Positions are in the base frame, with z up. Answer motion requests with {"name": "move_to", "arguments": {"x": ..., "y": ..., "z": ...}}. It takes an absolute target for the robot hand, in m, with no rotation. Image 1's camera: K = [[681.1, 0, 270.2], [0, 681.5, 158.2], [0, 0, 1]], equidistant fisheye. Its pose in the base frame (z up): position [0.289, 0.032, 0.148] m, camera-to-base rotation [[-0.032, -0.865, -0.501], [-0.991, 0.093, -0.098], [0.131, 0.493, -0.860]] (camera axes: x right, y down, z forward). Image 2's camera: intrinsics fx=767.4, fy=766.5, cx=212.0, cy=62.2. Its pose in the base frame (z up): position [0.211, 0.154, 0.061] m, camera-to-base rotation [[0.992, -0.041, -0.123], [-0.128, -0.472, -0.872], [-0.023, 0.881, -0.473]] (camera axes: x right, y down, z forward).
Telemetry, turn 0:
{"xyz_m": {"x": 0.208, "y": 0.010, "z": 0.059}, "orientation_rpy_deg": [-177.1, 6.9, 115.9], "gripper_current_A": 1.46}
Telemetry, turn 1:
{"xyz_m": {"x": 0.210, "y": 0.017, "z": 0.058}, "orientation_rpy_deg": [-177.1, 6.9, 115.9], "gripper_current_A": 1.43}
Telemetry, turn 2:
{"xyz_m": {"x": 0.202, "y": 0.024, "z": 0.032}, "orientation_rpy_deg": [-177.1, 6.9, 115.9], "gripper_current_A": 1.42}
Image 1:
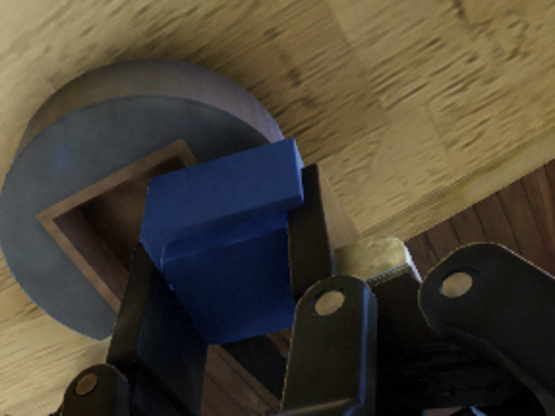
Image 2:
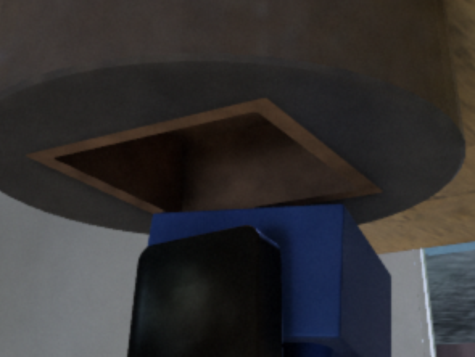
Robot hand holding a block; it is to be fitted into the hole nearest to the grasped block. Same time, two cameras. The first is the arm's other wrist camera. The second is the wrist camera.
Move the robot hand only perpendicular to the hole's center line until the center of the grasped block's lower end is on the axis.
{"name": "move_to", "arguments": {"x": 0.194, "y": 0.046, "z": 0.032}}
